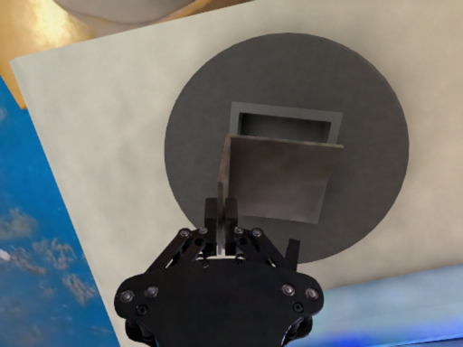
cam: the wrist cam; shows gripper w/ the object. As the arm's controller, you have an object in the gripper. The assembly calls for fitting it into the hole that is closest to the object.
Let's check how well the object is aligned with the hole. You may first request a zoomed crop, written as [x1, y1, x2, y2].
[190, 40, 450, 300]
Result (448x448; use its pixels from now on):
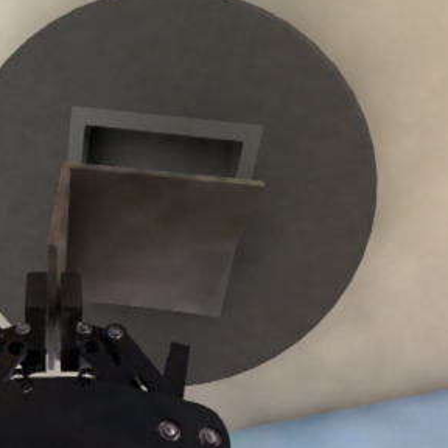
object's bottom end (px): (144,245)
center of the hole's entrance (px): (149,217)
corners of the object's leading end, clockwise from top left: (63,160), (263,180), (204,309), (58,293)
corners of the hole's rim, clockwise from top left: (84,124), (243,141), (209,302), (70,281)
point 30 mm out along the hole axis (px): (149,237)
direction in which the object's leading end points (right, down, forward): [0.10, -0.72, 0.69]

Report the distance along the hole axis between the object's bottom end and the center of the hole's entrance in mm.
Hard to tell at this size: roughly 32 to 56 mm. A closer look would help.
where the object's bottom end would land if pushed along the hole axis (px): (145,215)
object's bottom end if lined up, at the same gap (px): (149,248)

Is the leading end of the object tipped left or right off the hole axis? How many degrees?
left, 2°

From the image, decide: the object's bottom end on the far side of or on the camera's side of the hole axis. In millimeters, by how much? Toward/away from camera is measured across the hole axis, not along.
camera's side, 0.9 mm

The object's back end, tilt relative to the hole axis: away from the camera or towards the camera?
away

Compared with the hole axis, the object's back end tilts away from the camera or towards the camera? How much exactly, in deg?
away, 27°
